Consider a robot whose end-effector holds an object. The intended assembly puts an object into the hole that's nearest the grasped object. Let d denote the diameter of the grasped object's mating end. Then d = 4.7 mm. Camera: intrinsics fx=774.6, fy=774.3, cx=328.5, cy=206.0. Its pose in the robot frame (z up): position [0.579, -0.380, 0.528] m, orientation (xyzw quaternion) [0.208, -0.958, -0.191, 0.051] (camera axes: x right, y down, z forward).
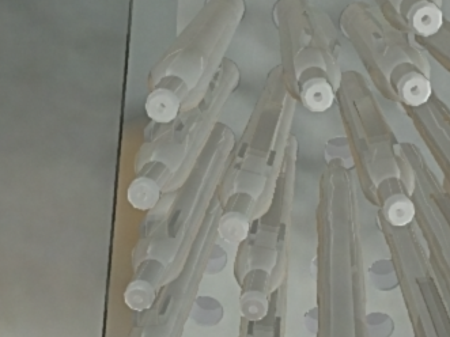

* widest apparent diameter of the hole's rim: 35 px
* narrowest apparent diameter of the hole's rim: 33 px
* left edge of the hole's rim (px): (324, 155)
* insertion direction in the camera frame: [-0.02, -0.39, 0.92]
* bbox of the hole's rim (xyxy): [324, 137, 359, 170]
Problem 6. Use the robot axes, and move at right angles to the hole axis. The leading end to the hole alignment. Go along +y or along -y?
-y
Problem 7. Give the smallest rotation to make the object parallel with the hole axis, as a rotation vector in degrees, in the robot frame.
[0, -1, 0]
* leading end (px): (336, 163)
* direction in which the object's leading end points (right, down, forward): [0.00, -0.39, 0.92]
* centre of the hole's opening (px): (342, 154)
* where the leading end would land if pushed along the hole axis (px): (336, 160)
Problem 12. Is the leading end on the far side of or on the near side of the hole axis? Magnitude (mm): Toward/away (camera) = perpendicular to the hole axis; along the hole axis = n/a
2 mm to the far side
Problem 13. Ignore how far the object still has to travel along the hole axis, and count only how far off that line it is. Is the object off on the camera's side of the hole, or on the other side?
the other side
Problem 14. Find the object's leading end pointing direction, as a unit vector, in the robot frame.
[-0.01, -0.01, -1.00]
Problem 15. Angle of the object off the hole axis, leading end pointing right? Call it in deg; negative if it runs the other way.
0.9
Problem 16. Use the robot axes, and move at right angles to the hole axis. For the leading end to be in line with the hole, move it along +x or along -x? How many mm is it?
1 mm -x
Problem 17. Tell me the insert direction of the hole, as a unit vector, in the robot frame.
[0.00, 0.00, -1.00]
